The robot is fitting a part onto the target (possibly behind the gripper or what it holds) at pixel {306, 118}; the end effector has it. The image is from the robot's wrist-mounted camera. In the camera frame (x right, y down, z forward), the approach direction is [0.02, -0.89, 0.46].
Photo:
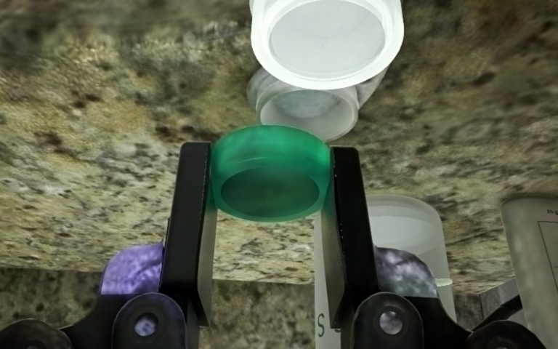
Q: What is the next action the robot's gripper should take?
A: Tilt the part's tail end 6° farther from the camera, pivoting on its leading end. Shift the part 9 mm right and 1 mm farther from the camera. Then guide it straight on.
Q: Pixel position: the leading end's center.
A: [270, 163]
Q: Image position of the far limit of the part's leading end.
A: [271, 194]
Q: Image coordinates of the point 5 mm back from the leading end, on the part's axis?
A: [270, 180]
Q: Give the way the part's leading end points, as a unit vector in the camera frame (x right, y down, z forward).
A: [-0.01, -0.84, 0.55]
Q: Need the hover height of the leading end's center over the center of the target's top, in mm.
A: 14
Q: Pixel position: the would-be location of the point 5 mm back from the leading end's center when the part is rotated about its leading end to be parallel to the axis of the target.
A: [269, 181]
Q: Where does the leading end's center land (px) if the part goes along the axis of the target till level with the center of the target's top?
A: [271, 116]
